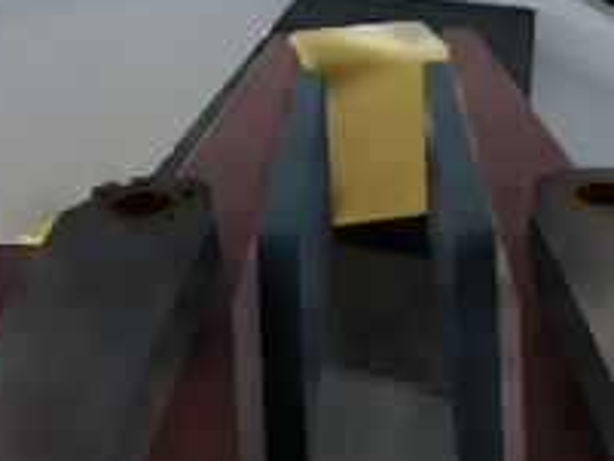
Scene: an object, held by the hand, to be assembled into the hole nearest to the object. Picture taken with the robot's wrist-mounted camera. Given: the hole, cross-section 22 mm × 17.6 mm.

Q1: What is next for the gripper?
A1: Twist the object 27° clockwise, as seen from its back end. Move the object 10.9 mm farther from the camera. Then push it straight in.

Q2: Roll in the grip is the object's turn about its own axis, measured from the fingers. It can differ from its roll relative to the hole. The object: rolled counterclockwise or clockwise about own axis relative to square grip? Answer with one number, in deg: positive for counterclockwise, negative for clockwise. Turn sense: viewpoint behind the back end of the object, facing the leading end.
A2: +16

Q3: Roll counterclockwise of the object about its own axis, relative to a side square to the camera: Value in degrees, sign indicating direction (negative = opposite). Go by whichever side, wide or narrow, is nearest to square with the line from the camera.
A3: +16
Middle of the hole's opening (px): (372, 211)
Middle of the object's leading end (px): (371, 195)
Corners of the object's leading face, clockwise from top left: (289, 178), (422, 162), (459, 213), (313, 232)
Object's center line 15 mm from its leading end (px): (370, 77)
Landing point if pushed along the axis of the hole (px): (369, 258)
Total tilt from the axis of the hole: 2°
